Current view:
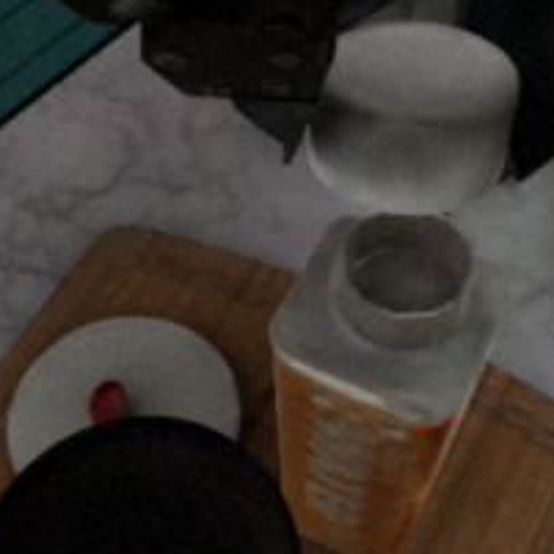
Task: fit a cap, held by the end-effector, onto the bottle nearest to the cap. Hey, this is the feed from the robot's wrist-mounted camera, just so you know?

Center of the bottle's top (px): (407, 260)
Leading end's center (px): (403, 158)
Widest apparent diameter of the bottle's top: 139 px
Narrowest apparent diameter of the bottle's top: 112 px
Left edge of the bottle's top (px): (338, 250)
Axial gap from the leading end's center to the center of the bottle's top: 46.1 mm
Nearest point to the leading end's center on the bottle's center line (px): (431, 136)
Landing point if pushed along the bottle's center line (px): (383, 278)
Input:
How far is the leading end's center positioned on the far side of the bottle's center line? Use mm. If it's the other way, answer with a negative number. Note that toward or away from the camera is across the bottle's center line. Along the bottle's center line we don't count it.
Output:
-7.0
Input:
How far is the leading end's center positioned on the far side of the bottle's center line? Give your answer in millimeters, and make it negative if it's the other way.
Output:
-7.0
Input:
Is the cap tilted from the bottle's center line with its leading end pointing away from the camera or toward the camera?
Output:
Toward
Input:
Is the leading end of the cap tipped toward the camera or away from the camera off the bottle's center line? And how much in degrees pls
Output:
Toward, 14.4°
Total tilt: 14.4°
